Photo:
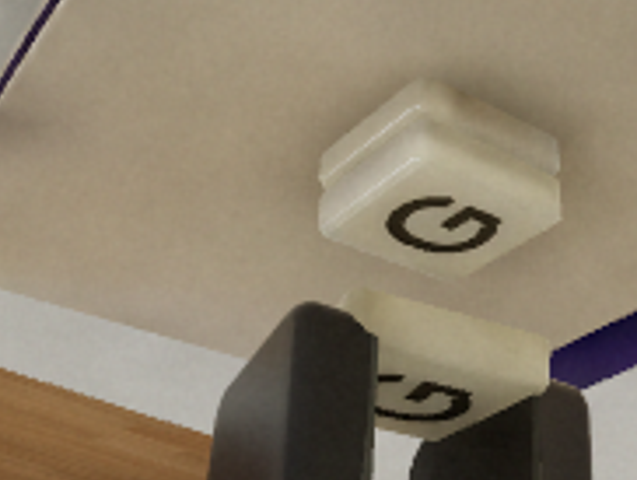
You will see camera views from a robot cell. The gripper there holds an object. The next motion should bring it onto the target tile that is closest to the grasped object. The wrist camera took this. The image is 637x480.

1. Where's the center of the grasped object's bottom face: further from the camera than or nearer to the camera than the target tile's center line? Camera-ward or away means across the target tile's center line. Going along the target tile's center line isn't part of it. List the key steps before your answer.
Leading end at (416,350), target tile at (439,228)
Gap along the axis ≈ 17.0 mm
Pushed straight on, it lands at (417,195)
Its miss has a component of 33.6 px nearer to the camera
Scale that way ≈ 5.1 px/mm
Offset = 33.6 / 5.1 = 6.6 mm
Final answer: nearer
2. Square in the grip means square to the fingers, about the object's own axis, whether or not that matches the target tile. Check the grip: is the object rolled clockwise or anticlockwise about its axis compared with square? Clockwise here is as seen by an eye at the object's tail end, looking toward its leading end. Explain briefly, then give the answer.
Across its leading end, its midline runs from (317,325) to (508,374)
Square in the fingers, that would run from (322,321) to (503,377)
So it's rolled about 6° anticlockwise
Final answer: anticlockwise
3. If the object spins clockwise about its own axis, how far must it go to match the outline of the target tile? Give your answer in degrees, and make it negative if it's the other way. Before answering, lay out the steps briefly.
Across its leading end, its midline runs from (317,325) to (508,374)
Matched to the target tile, that would run from (330,315) to (494,382)
So it's rolled about 15° anticlockwise
Final answer: 15
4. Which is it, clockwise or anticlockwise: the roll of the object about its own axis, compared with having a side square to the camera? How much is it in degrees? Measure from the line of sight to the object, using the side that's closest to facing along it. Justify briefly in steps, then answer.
Across its leading end, its midline runs from (317,325) to (508,374)
Square to the camera, that would run from (313,339) to (519,361)
So it's rolled about 20° clockwise
Final answer: 20 degrees clockwise
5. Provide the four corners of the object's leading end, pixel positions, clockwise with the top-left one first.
(353,282), (557,338), (466,405), (288,361)
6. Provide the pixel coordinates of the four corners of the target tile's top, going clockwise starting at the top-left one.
(311,236), (422,155), (570,221), (452,288)
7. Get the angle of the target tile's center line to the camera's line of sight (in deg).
59
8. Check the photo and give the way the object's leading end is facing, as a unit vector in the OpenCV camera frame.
[0.11, -0.89, 0.43]
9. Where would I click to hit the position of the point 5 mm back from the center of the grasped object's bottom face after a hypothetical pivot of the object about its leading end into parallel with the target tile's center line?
(415,400)
